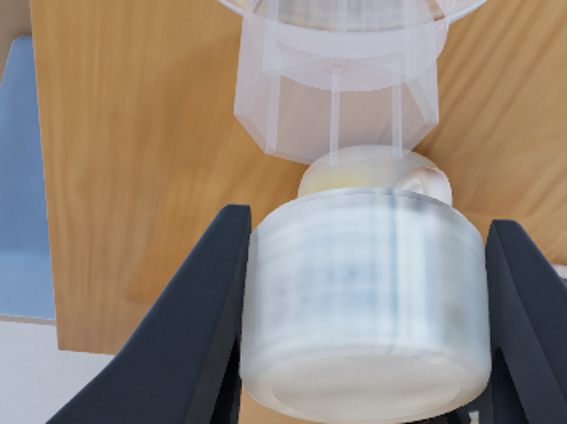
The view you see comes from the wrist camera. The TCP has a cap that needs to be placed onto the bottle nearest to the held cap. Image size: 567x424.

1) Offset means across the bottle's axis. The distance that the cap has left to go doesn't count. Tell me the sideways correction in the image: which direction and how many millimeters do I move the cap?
Left, 3.7 mm

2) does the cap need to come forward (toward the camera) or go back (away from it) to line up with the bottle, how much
forward, 13.7 mm

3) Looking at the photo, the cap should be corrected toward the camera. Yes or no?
Yes

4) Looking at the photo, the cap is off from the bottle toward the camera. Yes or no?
No
